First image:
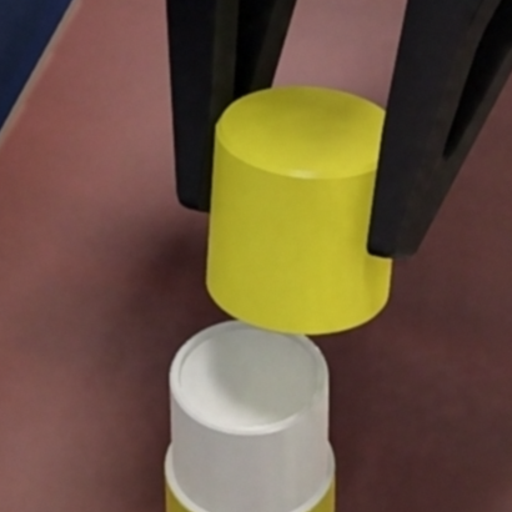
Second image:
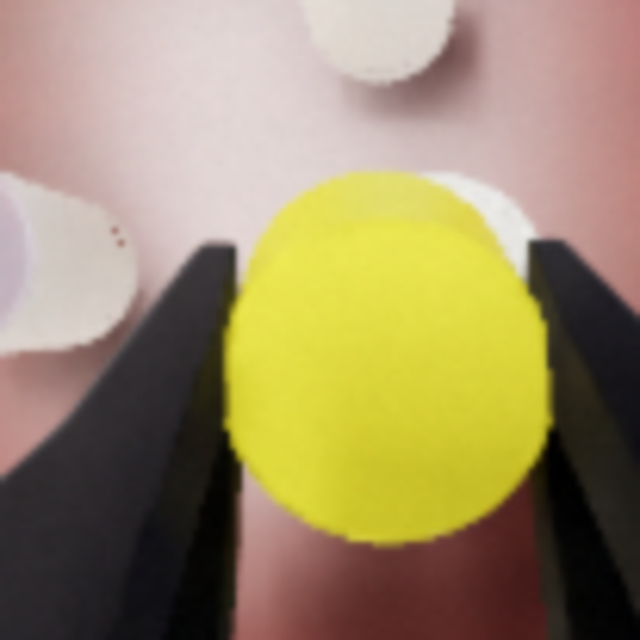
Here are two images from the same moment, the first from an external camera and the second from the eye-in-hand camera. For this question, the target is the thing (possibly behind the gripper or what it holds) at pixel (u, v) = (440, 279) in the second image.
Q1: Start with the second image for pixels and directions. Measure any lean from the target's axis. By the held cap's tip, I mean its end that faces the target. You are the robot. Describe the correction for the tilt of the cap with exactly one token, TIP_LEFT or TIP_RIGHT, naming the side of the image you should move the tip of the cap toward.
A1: TIP_RIGHT
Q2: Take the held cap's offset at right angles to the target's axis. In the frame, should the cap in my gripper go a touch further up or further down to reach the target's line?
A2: up
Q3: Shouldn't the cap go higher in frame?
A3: Yes
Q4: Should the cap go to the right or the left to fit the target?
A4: It should go to the right.
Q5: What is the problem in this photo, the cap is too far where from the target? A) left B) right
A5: A
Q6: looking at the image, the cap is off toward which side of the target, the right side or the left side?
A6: the left side
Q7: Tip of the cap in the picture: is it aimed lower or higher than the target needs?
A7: higher
